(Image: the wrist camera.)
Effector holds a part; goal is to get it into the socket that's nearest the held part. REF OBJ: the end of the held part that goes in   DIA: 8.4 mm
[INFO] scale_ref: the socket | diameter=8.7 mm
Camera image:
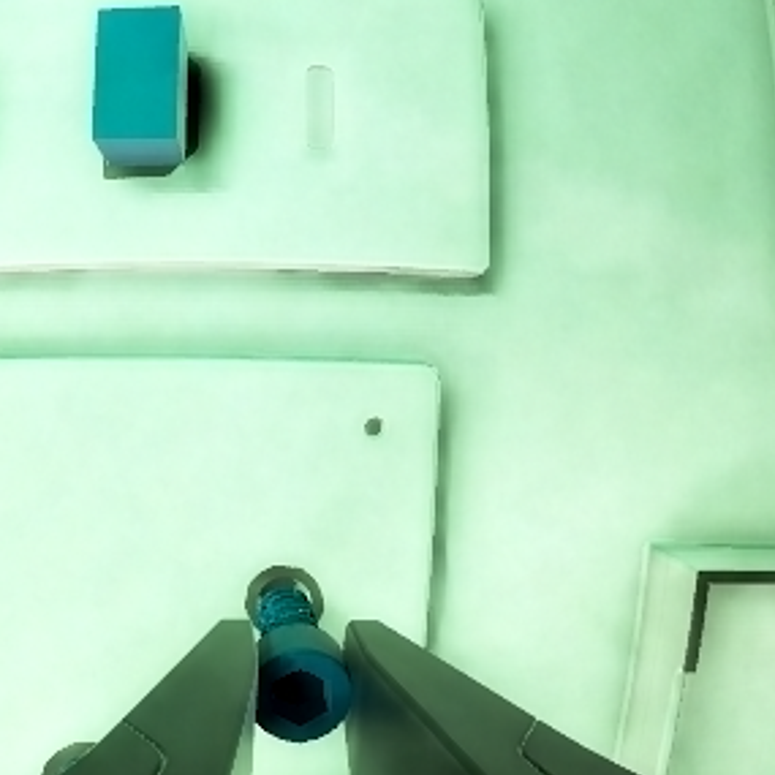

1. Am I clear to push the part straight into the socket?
Not yet. Swing the part's rear end 6° toward the camera, pivoting on its leading end. Move the part 2 mm away from the camera. Then slide it straight in.

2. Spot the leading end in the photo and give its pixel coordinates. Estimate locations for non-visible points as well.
(284, 611)

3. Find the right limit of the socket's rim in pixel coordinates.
(311, 600)

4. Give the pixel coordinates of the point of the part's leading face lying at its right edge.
(312, 607)

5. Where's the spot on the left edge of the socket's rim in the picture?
(257, 606)

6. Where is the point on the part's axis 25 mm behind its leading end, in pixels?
(296, 688)

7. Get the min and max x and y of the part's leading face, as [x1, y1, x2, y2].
[257, 585, 312, 636]

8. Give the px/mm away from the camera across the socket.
5.9

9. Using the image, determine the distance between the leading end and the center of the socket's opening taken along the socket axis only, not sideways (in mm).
12 mm

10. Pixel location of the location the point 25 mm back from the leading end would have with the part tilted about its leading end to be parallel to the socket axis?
(290, 668)

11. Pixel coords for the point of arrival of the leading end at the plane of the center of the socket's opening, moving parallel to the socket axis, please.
(282, 590)
